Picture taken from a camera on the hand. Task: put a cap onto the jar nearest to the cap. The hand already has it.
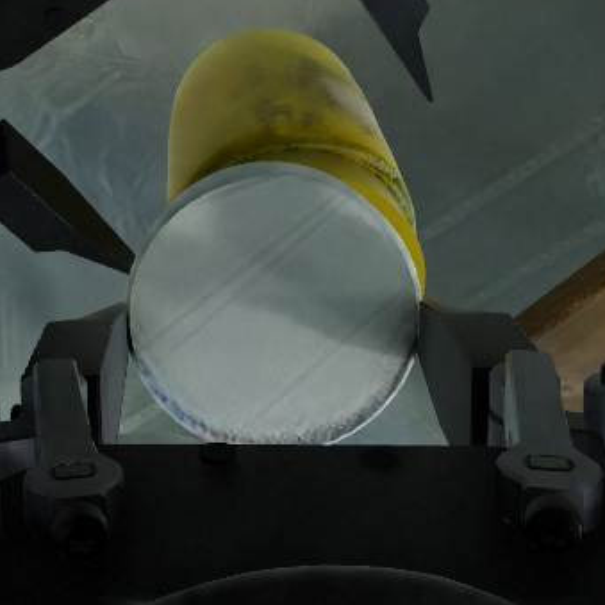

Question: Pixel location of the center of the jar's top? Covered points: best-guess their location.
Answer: (301, 286)

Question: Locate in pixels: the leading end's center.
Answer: (269, 294)

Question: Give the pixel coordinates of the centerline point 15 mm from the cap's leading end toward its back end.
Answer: (271, 317)

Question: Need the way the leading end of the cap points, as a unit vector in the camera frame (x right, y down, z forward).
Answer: [0.05, -0.18, 0.98]

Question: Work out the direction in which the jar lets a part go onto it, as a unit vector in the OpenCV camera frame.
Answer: [0.01, -0.40, 0.92]

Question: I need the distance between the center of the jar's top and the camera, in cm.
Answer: 24.8 cm

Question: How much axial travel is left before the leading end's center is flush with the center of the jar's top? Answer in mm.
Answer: 7.1 mm

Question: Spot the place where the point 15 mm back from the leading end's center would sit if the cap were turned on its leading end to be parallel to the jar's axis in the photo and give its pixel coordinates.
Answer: (274, 332)

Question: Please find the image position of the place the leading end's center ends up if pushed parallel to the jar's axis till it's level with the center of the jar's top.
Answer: (266, 277)

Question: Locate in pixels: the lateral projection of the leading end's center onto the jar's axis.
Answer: (304, 303)

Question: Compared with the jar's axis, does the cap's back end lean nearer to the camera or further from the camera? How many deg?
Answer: nearer, 13°

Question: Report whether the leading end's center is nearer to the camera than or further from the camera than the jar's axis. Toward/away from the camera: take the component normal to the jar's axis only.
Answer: nearer

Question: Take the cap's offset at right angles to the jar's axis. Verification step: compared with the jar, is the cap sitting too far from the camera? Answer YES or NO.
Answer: NO

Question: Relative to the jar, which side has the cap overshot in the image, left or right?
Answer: Left
